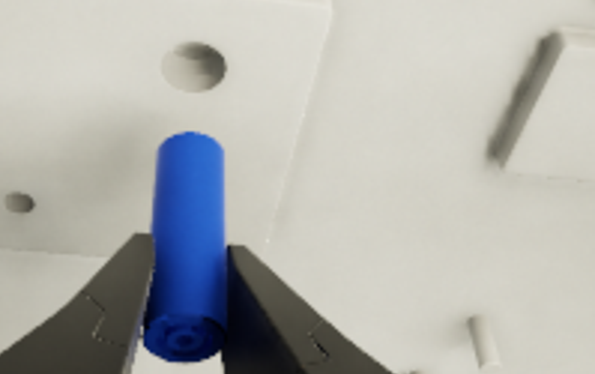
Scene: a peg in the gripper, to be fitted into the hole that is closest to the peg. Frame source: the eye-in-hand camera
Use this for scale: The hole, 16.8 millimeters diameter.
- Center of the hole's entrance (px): (193, 68)
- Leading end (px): (190, 155)
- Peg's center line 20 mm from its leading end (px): (188, 221)
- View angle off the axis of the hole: 40 deg
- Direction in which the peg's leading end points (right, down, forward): [-0.03, -0.58, 0.81]
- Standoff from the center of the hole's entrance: 24.9 mm
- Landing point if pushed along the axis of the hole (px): (193, 85)
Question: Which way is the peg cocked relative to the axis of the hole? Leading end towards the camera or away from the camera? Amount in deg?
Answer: 1 deg away
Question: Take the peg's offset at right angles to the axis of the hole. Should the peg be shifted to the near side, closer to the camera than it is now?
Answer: Yes
